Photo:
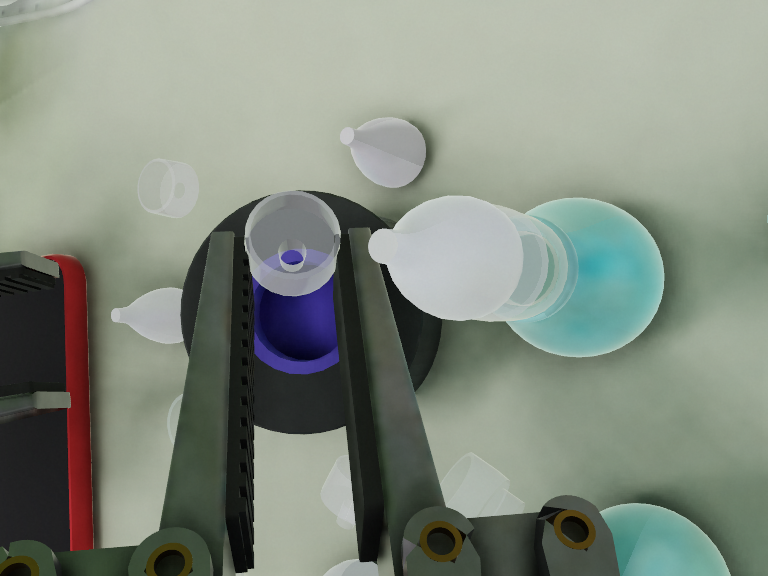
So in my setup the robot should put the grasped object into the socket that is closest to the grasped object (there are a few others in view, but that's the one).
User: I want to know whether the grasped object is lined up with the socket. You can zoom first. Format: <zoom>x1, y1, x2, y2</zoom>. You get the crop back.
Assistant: <zoom>140, 90, 430, 380</zoom>
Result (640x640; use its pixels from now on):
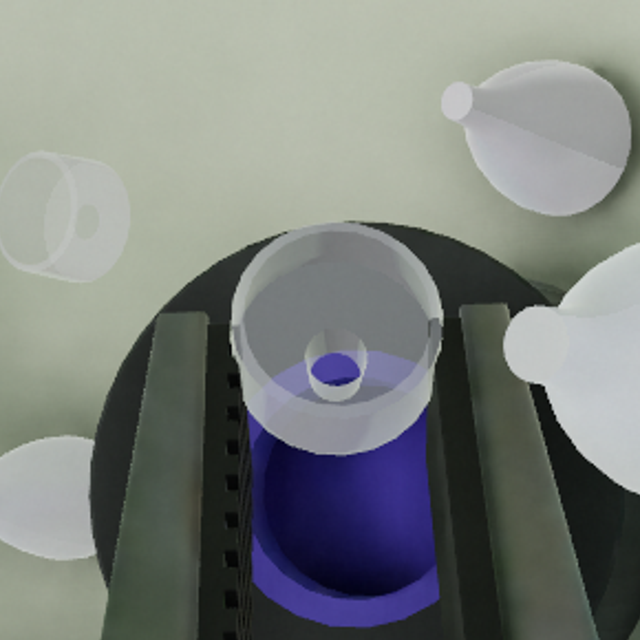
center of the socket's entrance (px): (355, 488)
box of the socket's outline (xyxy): [244, 377, 466, 599]
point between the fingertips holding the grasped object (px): (338, 406)
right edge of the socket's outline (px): (466, 487)
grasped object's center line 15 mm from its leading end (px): (337, 324)
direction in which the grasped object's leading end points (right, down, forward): [-0.13, 0.29, 0.95]
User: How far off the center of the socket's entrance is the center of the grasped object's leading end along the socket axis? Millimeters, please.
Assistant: Hard to tell when looking along the axis: roughly 9 to 28 mm. A side view would settle it.
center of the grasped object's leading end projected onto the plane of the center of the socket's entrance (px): (356, 390)
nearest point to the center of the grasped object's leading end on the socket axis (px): (333, 484)
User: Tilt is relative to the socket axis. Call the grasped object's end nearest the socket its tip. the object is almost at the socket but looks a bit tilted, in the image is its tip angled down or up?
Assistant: its tip is angled down.
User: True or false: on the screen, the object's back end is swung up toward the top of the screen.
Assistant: True
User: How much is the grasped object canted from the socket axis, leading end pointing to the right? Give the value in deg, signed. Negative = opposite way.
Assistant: -9.5
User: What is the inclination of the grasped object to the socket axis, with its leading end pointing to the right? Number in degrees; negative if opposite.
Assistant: -9.5
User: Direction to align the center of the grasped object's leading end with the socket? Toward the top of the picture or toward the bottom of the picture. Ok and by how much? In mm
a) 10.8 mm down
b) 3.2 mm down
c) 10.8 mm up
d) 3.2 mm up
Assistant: a
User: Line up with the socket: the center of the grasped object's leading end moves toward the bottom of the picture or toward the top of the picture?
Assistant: down
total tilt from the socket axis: 16.5°
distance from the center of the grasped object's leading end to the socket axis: 10.8 mm
